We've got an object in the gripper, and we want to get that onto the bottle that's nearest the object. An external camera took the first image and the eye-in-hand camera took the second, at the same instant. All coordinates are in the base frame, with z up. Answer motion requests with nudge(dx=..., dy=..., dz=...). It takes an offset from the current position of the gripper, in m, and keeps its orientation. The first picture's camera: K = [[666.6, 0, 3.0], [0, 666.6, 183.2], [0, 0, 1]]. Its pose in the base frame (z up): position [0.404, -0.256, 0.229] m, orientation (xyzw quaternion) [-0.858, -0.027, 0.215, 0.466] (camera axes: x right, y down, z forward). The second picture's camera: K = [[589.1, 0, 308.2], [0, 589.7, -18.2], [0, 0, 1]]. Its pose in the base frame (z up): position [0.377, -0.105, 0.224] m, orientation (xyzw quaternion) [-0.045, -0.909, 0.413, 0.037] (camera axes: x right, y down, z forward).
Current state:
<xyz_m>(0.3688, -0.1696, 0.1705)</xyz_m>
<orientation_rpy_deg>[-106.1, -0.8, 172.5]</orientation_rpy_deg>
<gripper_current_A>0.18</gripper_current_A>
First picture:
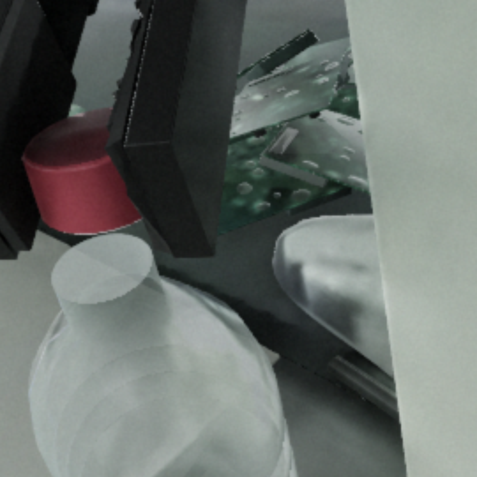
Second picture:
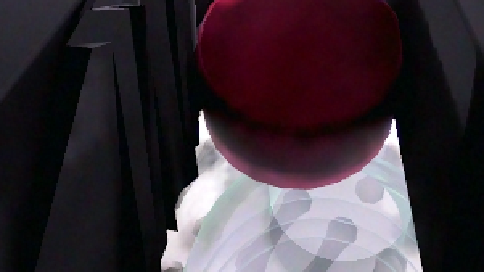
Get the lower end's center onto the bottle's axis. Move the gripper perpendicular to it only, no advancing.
nudge(dx=-0.0065, dy=0.0027, dz=0.0000)
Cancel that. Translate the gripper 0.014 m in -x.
nudge(dx=-0.0140, dy=0.0000, dz=0.0000)
